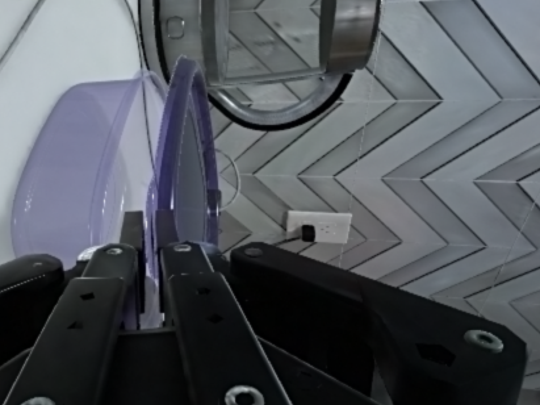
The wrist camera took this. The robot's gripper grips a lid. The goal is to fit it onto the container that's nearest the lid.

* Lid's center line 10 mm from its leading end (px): (204, 209)
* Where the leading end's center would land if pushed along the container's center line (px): (148, 207)
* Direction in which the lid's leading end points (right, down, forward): [-0.98, 0.03, 0.20]
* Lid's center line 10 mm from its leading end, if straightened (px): (204, 210)
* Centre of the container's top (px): (155, 207)
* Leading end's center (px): (189, 209)

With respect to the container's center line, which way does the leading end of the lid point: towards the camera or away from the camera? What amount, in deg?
Towards, 1°

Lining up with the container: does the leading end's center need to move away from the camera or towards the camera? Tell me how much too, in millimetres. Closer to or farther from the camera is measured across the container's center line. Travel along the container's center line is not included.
Hard to tell from this view: somewhere between 9.0 mm away and 23.0 mm away. I'd look again from closer, or from another side.
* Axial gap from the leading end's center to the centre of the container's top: 27.7 mm

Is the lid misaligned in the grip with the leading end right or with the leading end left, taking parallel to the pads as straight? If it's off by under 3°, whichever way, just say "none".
Left
